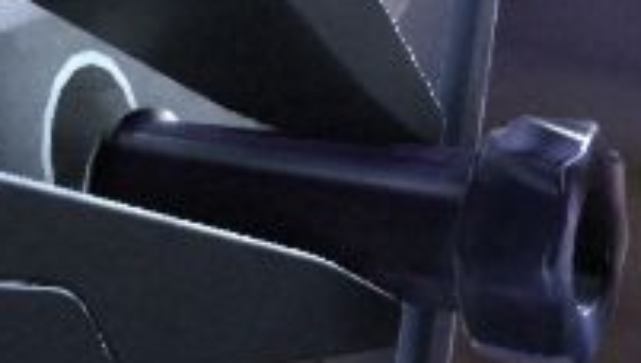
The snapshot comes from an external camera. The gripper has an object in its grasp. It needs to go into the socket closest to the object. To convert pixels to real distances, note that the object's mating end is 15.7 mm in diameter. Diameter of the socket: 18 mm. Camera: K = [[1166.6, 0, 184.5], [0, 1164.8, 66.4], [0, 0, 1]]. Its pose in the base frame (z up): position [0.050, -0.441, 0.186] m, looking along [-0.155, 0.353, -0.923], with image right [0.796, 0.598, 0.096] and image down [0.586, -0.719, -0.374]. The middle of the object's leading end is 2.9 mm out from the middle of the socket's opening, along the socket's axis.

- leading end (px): [133, 184]
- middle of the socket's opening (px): [97, 153]
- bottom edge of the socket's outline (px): [102, 245]
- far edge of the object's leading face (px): [180, 183]
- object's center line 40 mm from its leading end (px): [519, 239]
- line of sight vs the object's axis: 51°
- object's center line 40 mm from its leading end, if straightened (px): [543, 164]
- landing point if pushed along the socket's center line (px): [108, 185]
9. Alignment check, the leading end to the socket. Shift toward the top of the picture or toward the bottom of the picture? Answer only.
up
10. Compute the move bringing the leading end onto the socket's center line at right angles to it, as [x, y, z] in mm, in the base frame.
[-2.5, 1.3, 2.4]
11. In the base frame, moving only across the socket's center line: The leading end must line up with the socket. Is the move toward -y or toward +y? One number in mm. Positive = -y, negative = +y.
-1.3
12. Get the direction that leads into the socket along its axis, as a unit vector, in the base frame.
[-0.73, -0.46, -0.50]
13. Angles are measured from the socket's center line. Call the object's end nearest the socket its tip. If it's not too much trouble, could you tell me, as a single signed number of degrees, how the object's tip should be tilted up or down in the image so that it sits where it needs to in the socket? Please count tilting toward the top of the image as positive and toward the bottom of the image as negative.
-8°
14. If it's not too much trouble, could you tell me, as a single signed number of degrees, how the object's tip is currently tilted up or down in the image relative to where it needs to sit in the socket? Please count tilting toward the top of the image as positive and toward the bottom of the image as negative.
+8°
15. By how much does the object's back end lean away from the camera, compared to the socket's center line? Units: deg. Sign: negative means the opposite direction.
-12
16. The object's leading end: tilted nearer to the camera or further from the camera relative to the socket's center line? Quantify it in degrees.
further, 12°
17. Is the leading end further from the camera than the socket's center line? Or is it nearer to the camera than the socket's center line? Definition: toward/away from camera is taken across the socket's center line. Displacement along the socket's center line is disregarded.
further
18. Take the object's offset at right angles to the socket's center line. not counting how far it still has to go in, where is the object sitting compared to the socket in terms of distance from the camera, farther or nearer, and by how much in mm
farther, 1.8 mm
